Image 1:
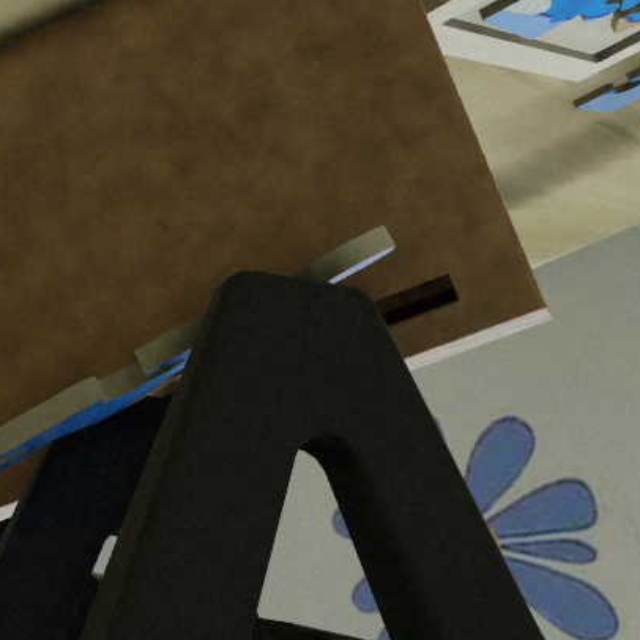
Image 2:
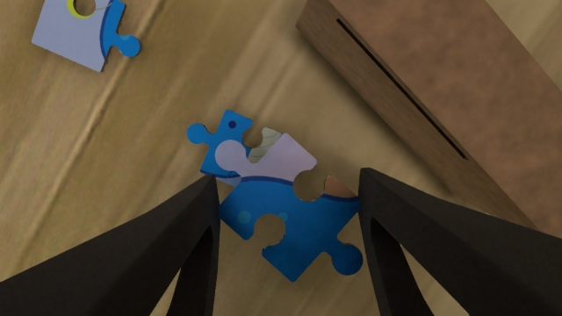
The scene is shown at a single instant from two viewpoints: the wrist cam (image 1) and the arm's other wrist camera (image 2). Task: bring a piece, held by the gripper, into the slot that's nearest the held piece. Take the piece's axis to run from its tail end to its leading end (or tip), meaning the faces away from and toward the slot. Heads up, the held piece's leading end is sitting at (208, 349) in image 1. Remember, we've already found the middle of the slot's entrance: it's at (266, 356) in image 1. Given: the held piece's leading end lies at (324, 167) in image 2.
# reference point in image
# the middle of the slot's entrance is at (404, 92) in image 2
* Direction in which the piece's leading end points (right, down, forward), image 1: [0.27, 0.14, 0.95]
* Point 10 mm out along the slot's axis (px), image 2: (377, 117)
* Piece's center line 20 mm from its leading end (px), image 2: (277, 220)
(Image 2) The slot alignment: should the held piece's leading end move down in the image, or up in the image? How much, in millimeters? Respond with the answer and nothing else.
0.5 mm down
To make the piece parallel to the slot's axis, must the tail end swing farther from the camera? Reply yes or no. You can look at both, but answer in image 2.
Yes
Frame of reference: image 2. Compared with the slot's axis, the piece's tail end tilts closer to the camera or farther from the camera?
Closer
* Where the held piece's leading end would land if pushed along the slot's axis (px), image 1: (270, 356)
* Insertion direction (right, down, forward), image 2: [0.71, -0.70, -0.10]
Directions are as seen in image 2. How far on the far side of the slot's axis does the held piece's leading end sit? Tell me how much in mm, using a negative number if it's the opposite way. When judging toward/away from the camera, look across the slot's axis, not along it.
-0.3
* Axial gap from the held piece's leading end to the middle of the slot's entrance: 30.2 mm
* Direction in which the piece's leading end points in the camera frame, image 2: [0.67, -0.75, 0.00]
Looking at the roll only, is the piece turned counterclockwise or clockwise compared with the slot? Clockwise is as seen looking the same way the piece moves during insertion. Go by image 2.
Counterclockwise
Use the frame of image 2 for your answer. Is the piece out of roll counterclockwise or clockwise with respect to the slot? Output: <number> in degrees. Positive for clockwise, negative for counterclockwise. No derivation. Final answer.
-8
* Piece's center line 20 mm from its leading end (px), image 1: (150, 366)
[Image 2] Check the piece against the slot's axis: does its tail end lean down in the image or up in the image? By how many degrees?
4° down
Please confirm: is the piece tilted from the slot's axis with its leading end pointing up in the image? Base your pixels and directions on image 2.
Yes
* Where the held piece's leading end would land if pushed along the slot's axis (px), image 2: (403, 90)
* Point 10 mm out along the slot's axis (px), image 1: (247, 354)
